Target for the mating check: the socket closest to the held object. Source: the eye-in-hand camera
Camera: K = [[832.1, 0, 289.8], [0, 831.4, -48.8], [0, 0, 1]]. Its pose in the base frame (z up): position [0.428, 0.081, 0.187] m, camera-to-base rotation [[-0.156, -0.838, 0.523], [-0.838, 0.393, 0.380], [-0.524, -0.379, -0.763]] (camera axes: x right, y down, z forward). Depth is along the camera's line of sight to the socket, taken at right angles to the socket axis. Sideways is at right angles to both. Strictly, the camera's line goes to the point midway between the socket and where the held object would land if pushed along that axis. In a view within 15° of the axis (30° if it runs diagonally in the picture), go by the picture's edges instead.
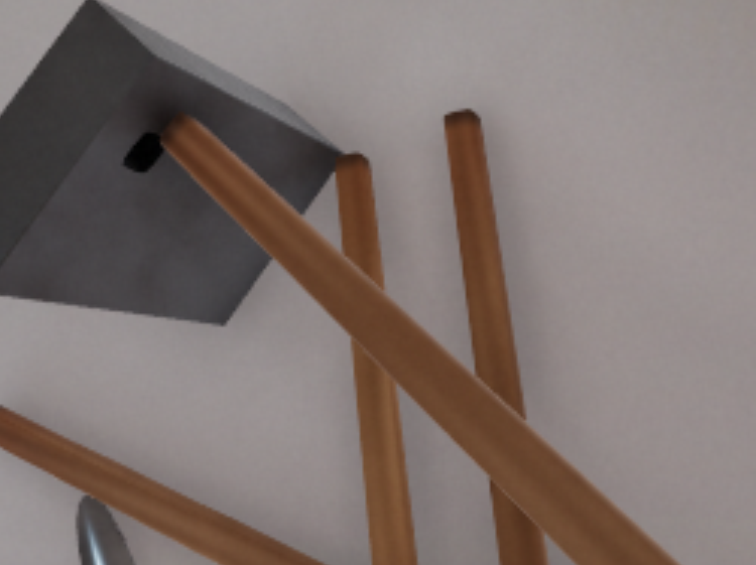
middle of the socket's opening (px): [145, 152]
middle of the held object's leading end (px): [177, 130]
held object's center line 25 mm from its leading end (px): [254, 204]
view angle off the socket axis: 51°
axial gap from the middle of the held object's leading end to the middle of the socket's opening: 1.2 mm
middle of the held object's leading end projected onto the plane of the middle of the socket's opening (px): [174, 127]
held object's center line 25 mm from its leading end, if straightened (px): [256, 209]
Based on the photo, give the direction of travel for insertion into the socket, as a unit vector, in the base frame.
[0.79, 0.62, 0.00]
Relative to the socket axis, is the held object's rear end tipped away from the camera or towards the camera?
towards
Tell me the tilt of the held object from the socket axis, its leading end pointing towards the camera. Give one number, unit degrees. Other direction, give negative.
-4
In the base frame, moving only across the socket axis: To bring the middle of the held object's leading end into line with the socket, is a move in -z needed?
no
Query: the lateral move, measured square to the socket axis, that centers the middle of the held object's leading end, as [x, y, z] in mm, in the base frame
[-4.1, 5.3, 2.9]
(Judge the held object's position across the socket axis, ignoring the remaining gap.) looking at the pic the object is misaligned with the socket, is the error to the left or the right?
to the right
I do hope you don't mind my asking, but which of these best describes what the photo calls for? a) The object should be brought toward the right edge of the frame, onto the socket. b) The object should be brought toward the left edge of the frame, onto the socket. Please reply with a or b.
b
